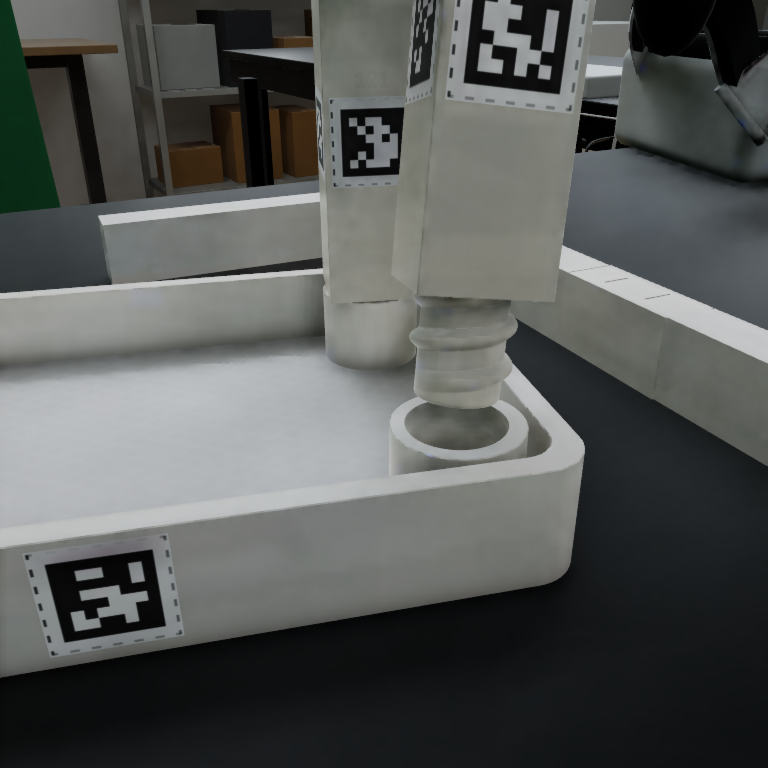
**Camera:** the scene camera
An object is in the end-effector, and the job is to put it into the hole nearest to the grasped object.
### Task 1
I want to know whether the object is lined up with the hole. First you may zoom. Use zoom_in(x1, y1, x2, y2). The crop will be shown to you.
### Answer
zoom_in(180, 40, 640, 500)
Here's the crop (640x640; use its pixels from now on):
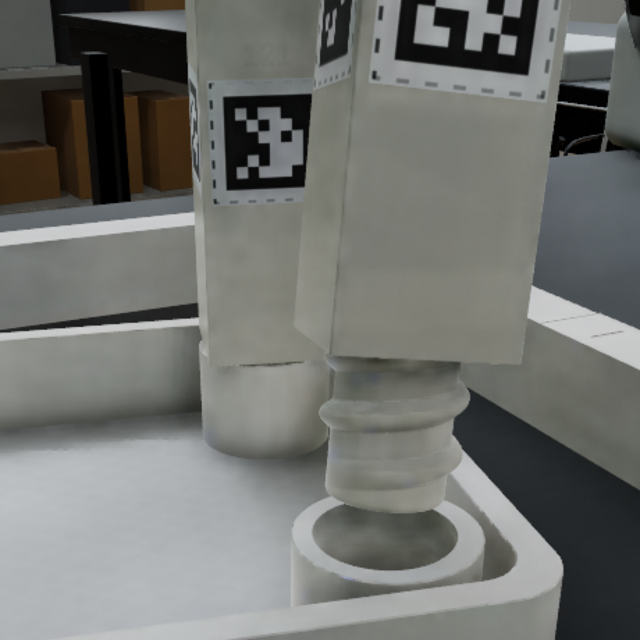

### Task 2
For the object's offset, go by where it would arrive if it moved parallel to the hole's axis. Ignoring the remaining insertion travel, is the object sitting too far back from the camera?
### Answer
Yes.

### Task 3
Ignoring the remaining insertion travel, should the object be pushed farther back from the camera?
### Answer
No.

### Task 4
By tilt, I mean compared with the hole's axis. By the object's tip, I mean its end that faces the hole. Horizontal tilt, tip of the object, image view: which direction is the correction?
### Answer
Right

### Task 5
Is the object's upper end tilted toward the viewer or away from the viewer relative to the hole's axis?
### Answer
away

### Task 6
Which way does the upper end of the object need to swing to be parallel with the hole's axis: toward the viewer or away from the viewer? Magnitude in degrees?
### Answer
toward, 11°

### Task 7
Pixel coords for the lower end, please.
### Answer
(383, 496)

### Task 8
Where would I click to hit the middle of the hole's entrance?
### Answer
(384, 532)

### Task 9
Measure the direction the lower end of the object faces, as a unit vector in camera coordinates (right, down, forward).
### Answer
[-0.08, 0.96, 0.27]

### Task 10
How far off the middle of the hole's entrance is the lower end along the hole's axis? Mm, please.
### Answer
5.7 mm

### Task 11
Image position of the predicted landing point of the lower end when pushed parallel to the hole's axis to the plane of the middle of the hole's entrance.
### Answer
(382, 526)

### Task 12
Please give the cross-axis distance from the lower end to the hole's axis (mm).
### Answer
2.0 mm

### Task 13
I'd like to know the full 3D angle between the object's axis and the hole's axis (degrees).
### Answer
12°
